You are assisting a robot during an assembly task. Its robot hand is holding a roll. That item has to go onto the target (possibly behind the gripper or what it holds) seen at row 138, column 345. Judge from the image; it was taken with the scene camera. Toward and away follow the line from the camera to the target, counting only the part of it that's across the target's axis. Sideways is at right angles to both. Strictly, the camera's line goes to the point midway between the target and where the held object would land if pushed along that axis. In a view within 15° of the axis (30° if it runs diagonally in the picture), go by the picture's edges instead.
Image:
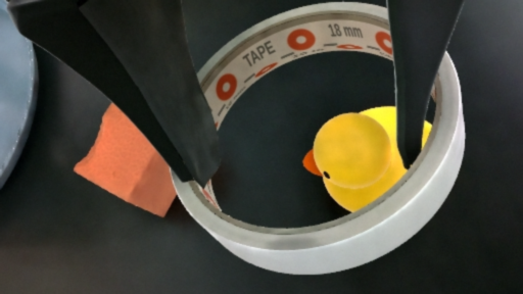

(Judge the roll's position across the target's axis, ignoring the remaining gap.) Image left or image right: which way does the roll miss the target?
Image left
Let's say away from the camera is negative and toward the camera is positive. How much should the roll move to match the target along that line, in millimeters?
-2 mm
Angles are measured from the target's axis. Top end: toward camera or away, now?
away
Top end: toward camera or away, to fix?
toward
